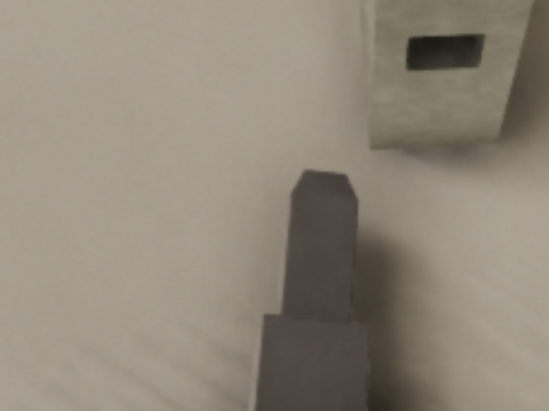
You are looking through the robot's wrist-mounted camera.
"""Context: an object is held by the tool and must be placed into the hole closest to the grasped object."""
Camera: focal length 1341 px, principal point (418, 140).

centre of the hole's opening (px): (444, 52)
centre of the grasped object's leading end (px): (323, 179)
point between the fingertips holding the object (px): (306, 400)
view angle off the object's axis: 63.4°
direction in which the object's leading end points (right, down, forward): [0.03, -0.88, 0.48]
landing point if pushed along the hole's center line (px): (319, 102)
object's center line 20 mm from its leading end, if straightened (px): (331, 341)
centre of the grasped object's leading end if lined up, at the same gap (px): (452, 134)
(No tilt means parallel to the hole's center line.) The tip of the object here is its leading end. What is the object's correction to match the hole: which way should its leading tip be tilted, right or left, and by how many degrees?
Left, 6.2 degrees
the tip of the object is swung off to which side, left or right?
right
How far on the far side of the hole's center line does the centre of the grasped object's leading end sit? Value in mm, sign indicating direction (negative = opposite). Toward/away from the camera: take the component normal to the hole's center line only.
11
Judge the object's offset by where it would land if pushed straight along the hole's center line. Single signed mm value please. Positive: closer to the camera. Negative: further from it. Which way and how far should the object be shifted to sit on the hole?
11
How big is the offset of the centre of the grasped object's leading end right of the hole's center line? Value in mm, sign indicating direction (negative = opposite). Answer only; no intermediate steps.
-15
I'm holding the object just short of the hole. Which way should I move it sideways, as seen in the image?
Right.
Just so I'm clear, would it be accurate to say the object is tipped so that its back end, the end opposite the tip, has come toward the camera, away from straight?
Yes
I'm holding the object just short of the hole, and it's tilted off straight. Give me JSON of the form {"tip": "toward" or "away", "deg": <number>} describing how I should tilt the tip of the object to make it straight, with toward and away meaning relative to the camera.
{"tip": "toward", "deg": 6.0}
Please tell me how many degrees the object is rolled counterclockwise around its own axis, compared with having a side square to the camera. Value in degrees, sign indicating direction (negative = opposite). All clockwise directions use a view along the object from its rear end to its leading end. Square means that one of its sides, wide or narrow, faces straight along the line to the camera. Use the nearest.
-5.4
